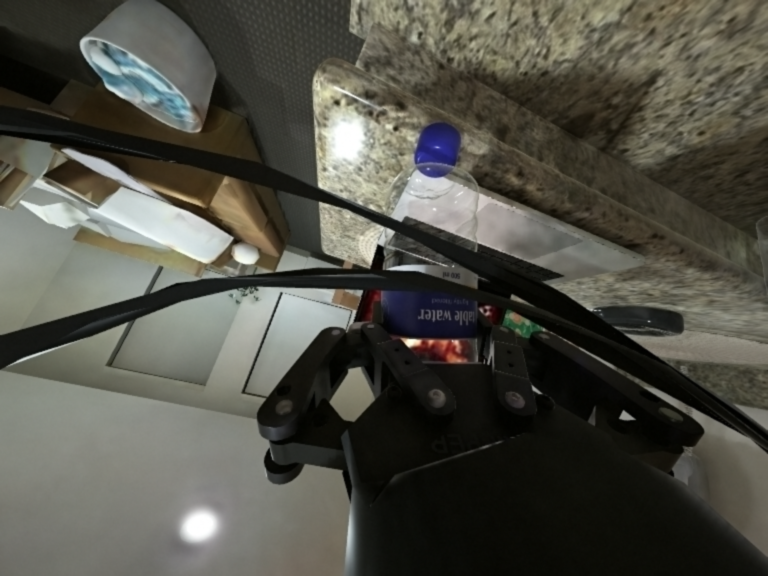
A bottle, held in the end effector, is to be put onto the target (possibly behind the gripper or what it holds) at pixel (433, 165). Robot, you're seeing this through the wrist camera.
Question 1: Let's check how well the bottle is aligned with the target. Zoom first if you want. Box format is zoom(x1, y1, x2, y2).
zoom(330, 150, 520, 340)
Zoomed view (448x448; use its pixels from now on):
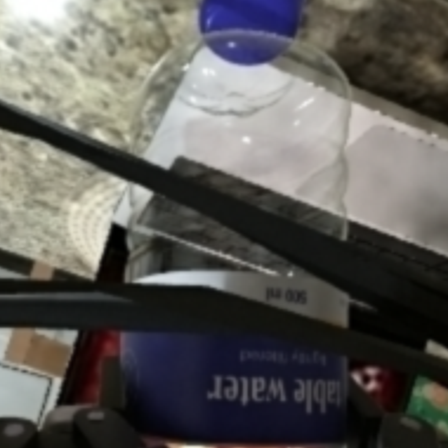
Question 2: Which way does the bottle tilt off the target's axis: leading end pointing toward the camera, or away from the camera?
Toward
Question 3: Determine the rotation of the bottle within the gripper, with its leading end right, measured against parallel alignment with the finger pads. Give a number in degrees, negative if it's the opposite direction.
+1
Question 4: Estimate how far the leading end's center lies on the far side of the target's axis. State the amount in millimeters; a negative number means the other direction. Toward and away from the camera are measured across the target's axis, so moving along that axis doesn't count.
+5
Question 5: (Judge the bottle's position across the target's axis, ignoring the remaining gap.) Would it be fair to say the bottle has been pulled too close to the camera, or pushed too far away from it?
pushed
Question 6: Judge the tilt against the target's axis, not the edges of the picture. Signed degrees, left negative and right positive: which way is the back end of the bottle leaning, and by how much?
+12°
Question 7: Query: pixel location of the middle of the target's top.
(244, 35)
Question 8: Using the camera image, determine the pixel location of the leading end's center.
(234, 80)
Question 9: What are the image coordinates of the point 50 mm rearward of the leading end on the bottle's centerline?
(230, 238)
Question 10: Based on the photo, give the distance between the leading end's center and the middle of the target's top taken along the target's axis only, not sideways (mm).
12 mm
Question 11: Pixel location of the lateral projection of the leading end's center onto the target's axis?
(236, 67)
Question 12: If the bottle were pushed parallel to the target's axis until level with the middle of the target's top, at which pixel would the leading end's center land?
(242, 49)
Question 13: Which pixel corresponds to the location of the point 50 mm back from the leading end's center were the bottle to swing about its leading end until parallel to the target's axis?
(196, 224)
